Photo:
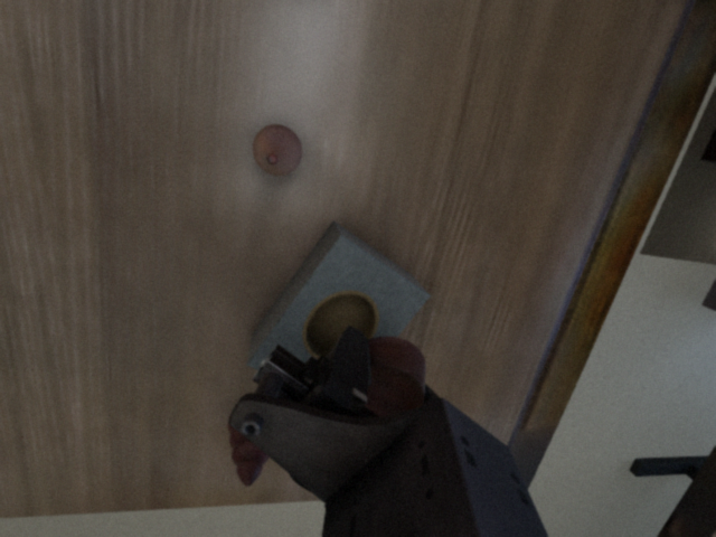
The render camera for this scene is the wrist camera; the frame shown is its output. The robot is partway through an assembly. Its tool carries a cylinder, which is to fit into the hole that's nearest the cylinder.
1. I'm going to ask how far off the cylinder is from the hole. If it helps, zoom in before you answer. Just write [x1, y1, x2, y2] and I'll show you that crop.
[240, 230, 470, 460]
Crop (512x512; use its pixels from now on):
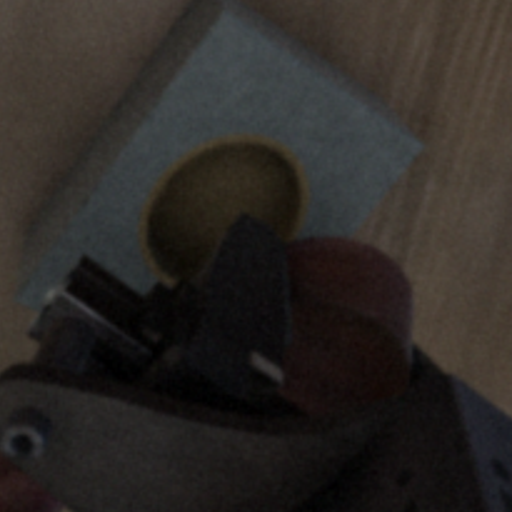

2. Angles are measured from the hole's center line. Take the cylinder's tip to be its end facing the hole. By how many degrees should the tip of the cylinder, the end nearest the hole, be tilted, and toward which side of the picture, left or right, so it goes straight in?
24° to the left

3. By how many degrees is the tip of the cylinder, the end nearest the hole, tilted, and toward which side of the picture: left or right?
24° to the right

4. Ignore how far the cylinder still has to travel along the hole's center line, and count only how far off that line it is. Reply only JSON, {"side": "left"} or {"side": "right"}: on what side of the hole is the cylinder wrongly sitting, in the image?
{"side": "right"}

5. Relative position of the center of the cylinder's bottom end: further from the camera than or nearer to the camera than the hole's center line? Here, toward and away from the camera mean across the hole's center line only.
further

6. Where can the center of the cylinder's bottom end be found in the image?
[321, 306]

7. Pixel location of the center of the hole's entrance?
[224, 216]

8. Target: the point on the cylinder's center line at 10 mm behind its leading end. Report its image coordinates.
[314, 343]

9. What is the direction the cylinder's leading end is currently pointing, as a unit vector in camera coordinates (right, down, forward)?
[0.21, -0.49, 0.85]

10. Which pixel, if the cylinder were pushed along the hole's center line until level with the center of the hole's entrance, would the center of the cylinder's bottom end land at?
[283, 215]

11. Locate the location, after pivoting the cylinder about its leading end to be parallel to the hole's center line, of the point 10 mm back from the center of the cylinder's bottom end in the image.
[335, 337]
